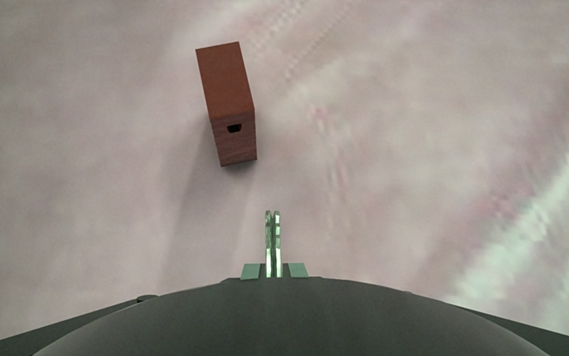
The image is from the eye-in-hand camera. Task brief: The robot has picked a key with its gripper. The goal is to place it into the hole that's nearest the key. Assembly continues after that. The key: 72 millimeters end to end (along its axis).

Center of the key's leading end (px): (272, 213)
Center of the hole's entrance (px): (234, 128)
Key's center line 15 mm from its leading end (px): (273, 247)
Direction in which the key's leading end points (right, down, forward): [-0.03, -0.72, 0.69]
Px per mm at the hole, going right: 2.7
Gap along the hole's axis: 34.9 mm
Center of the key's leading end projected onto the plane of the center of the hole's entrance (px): (252, 127)

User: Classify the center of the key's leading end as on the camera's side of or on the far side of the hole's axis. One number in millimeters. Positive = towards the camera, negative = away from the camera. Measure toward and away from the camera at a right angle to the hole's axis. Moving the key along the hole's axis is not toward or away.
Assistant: -2.8

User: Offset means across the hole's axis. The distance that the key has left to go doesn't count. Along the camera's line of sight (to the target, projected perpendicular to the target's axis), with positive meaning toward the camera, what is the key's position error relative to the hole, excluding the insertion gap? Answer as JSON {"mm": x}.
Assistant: {"mm": -2.8}

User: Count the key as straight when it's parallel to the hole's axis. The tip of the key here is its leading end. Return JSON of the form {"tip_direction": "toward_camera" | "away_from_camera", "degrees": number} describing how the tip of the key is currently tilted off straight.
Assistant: {"tip_direction": "away_from_camera", "degrees": 26}
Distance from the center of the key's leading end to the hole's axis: 7.3 mm
